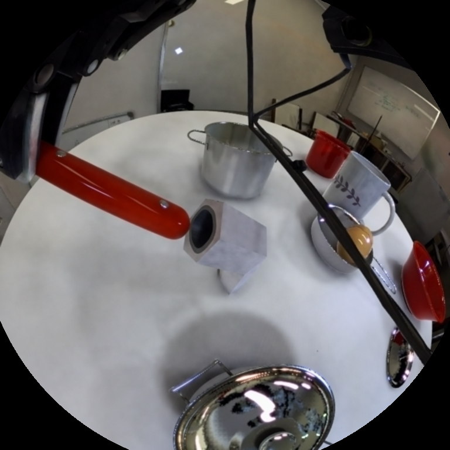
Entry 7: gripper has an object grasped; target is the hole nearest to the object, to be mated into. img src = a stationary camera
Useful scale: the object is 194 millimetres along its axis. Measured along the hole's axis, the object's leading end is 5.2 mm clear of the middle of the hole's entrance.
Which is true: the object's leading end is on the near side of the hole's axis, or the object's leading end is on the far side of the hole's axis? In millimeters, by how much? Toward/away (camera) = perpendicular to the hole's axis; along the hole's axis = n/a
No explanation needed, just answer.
Far side, 3.1 mm
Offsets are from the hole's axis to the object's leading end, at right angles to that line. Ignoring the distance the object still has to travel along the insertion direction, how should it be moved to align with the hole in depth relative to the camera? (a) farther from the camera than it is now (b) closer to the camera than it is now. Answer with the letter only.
b
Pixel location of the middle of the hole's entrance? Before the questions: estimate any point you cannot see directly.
(201, 228)
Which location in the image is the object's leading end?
(187, 227)
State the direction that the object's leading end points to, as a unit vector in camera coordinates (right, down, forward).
[0.72, 0.35, 0.60]
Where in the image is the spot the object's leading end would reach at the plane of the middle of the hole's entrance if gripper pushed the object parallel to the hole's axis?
(196, 231)
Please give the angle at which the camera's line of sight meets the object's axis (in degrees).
65°
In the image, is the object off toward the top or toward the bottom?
Bottom
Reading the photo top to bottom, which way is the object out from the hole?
Toward the bottom
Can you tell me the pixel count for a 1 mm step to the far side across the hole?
1.0
